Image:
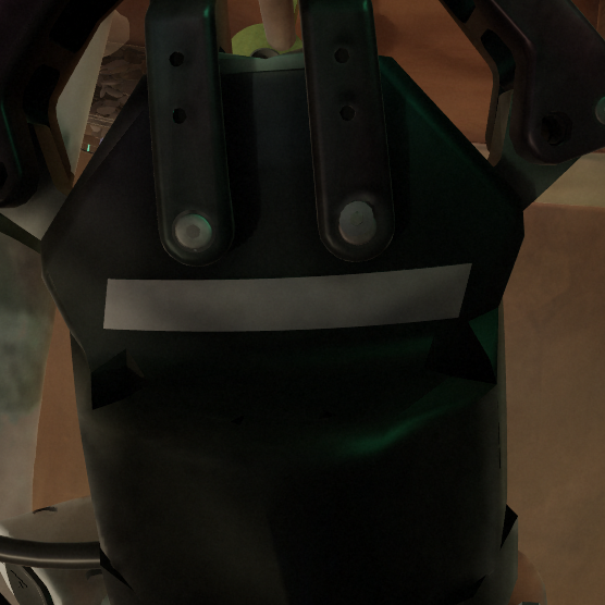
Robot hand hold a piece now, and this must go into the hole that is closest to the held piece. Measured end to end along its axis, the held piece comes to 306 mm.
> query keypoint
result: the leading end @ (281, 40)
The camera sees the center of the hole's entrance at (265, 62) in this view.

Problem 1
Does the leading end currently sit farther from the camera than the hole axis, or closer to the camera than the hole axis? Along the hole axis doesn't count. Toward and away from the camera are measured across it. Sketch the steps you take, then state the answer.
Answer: Leading end at (281, 40), hole at (265, 62)
Gap along the axis ≈ 10.4 mm
Pushed straight in, it lands at (281, 48)
Its miss has a component of 14.1 px farther from the camera
Scale that way ≈ 2.18 px/mm
Offset = 14.1 / 2.18 = 6.5 mm
Final answer: Farther
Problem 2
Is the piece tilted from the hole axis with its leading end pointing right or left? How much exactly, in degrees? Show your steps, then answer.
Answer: Leading end at (281, 40)
30 mm back along its center line: (277, 12)
If it were straight, that would be at (282, 12)
The difference has a component of 5.7 px left
At about 2.63 px/mm, that's 5.7 / 2.63 = 2.2 mm
Its back end leans asin(2.2 / 30) = 4° that way, so its leading end points right
Final answer: Right, 4°
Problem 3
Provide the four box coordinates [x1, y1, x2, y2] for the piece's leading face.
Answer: [268, 28, 294, 52]
